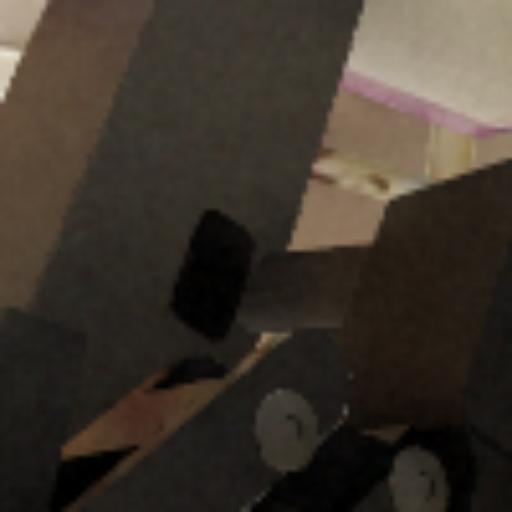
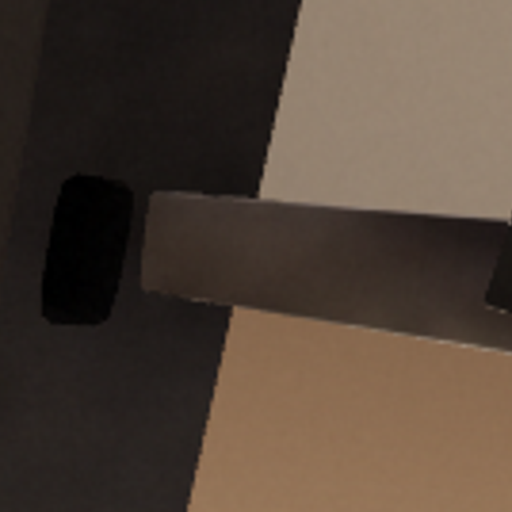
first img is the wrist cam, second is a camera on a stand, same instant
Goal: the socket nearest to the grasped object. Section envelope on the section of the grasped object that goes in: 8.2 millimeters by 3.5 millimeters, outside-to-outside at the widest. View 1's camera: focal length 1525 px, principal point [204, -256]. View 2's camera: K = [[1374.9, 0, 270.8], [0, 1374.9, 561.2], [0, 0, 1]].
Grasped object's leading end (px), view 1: [257, 292]
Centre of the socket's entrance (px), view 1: [214, 273]
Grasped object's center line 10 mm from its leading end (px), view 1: [306, 291]
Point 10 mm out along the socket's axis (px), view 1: [269, 262]
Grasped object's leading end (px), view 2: [155, 242]
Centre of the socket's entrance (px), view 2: [87, 252]
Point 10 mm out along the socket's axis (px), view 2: [158, 282]
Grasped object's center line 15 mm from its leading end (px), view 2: [296, 260]
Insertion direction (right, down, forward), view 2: [-0.67, -0.39, 0.64]
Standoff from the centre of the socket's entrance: 9.0 mm
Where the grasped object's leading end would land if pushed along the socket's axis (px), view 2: [90, 217]
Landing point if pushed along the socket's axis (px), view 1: [207, 301]

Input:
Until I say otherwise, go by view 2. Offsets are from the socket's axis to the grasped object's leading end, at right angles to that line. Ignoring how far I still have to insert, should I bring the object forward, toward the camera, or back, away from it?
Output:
I should bring it back.

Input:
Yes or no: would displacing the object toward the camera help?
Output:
No

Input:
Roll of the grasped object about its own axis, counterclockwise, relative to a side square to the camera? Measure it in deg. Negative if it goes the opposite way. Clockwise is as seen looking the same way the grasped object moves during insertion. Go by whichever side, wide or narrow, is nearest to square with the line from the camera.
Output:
-1

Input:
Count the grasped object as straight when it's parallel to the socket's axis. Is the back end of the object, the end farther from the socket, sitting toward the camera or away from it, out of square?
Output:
Away from it

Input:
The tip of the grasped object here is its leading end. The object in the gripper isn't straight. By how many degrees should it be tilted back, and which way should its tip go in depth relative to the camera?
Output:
3°, tip away from the camera

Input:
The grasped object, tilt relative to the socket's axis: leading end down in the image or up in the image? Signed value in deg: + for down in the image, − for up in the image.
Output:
10

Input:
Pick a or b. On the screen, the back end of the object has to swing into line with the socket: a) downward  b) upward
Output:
a

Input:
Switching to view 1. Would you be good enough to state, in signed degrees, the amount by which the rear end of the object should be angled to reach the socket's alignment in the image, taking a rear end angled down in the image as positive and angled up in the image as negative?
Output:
-4°

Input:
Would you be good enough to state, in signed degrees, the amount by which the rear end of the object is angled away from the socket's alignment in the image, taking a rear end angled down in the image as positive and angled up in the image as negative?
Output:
+4°
